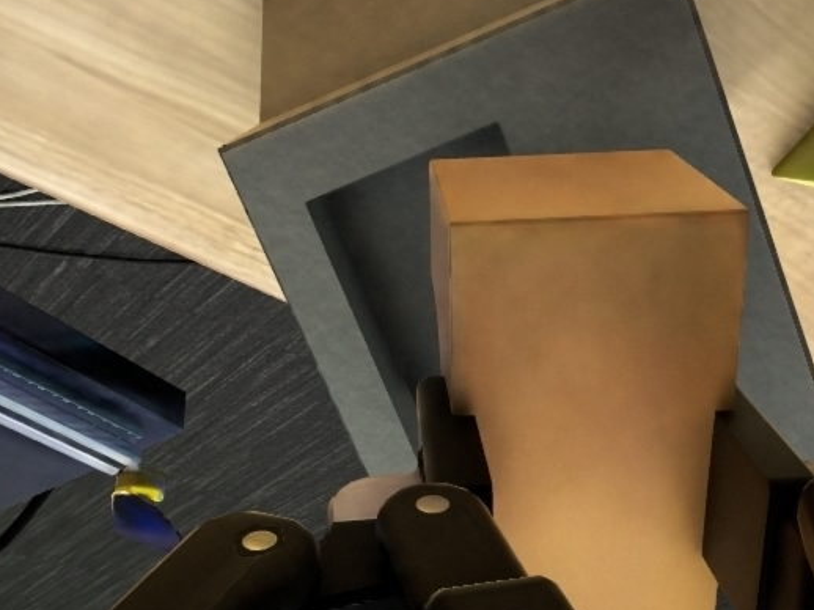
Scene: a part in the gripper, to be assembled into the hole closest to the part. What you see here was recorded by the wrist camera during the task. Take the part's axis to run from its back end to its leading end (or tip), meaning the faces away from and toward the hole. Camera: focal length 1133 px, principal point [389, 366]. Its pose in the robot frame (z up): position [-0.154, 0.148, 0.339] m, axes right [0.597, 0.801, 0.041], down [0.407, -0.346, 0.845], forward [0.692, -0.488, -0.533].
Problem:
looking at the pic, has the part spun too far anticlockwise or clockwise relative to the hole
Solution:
clockwise

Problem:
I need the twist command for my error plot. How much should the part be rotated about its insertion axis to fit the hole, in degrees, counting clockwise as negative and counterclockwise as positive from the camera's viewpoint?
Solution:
21°

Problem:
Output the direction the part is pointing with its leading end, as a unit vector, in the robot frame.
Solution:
[0.46, -0.35, -0.82]

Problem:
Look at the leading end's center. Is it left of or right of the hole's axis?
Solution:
right

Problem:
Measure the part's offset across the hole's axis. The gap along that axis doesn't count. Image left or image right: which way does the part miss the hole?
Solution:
Image right

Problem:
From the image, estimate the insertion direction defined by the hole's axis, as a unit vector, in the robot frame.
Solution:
[0.57, -0.30, -0.76]

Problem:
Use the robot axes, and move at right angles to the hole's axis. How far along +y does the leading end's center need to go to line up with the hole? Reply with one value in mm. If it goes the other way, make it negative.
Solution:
-11

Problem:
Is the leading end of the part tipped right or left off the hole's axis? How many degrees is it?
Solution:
5° left

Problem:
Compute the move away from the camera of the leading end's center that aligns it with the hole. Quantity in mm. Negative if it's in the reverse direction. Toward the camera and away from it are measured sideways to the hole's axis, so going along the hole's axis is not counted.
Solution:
3

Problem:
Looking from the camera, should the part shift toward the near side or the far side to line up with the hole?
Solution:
Far side

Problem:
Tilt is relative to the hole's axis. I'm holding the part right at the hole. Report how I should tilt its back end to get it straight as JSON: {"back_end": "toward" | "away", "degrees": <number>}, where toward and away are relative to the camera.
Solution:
{"back_end": "toward", "degrees": 5}

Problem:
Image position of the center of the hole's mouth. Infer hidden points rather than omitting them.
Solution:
[475, 347]

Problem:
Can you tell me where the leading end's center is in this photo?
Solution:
[543, 376]

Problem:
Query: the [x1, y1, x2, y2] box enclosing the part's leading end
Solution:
[427, 147, 668, 574]

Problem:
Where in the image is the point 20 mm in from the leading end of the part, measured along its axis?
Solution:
[564, 428]

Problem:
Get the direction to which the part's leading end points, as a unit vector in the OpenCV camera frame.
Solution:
[-0.04, -0.38, 0.92]

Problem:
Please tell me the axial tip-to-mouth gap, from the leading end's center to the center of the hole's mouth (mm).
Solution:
32

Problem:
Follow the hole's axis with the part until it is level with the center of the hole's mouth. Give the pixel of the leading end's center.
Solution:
[533, 324]

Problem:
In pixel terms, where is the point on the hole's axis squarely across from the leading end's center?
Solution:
[475, 402]

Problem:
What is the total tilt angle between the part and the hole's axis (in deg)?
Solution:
7
